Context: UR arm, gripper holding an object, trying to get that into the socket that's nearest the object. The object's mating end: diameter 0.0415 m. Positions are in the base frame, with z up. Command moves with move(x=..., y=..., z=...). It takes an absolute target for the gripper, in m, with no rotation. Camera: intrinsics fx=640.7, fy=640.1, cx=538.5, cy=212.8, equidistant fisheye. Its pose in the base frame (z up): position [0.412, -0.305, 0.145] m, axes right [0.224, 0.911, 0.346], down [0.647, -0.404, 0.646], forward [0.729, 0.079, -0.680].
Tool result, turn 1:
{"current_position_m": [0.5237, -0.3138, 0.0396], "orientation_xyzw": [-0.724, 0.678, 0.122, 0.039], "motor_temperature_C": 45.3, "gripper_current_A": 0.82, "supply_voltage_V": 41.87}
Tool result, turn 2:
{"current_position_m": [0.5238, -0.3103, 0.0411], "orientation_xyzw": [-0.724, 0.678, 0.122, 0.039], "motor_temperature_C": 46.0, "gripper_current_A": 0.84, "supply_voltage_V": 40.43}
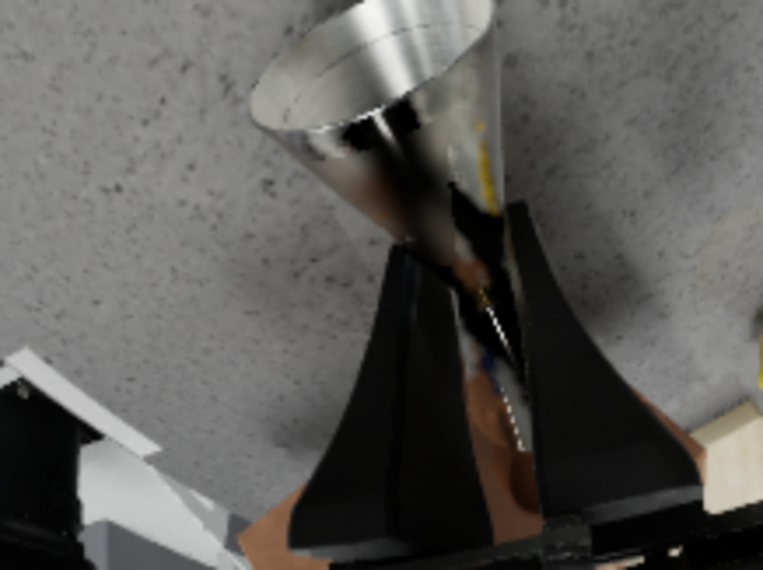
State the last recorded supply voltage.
40.43 V
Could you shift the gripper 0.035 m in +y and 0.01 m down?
move(x=0.5238, y=-0.2753, z=0.0311)
